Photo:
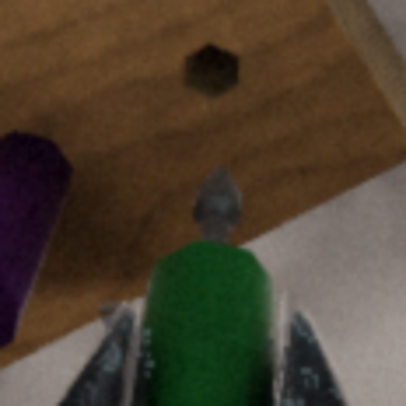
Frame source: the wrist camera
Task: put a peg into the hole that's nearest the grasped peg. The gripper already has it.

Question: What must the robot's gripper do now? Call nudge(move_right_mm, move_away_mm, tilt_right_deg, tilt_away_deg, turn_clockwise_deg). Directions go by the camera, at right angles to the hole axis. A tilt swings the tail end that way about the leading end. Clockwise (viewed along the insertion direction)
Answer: nudge(-2.4, -0.3, -1, -7, 0)
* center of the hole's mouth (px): [211, 72]
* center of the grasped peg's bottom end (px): [220, 172]
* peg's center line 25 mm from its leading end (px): [203, 369]
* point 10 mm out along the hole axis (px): [205, 114]
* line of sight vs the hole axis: 27.3°
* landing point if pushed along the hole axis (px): [231, 76]
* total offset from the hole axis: 2.4 mm
